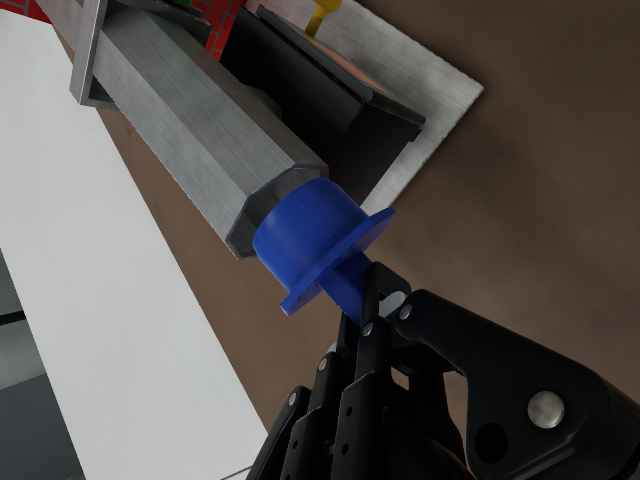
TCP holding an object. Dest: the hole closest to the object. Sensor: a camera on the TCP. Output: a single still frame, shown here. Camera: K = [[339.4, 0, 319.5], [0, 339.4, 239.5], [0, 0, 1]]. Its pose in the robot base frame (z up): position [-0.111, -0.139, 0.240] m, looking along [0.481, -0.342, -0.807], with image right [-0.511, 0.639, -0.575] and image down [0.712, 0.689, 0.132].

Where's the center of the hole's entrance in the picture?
[282, 214]
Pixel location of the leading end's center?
[291, 214]
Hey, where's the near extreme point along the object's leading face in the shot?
[280, 200]
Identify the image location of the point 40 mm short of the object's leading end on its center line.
[351, 278]
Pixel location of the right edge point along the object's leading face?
[328, 180]
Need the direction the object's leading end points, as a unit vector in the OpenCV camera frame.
[-0.68, -0.71, 0.19]
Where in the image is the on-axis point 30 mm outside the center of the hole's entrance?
[323, 259]
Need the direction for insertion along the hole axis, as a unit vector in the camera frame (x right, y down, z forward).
[-0.64, -0.69, 0.34]
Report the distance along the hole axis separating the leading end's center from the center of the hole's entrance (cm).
0.48 cm
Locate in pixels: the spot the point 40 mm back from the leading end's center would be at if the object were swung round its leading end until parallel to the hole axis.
[349, 277]
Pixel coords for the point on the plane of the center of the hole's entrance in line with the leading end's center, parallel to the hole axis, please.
[285, 207]
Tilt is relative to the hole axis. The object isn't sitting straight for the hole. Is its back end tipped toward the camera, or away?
Away
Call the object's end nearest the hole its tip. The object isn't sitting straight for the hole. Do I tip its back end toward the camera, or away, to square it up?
Toward
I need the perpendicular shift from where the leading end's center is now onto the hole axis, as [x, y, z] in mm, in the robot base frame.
[4.8, 0.0, -1.5]
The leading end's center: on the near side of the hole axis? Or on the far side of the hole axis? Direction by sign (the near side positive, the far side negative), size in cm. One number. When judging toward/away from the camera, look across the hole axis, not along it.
0.39
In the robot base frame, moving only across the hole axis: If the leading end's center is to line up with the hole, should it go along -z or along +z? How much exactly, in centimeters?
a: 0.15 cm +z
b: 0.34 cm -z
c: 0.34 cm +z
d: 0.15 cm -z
d
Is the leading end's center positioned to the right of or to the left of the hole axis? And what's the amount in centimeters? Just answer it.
right, 0.33 cm
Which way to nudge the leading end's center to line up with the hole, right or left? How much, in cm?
left, 0.33 cm
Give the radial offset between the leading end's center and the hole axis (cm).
0.50 cm
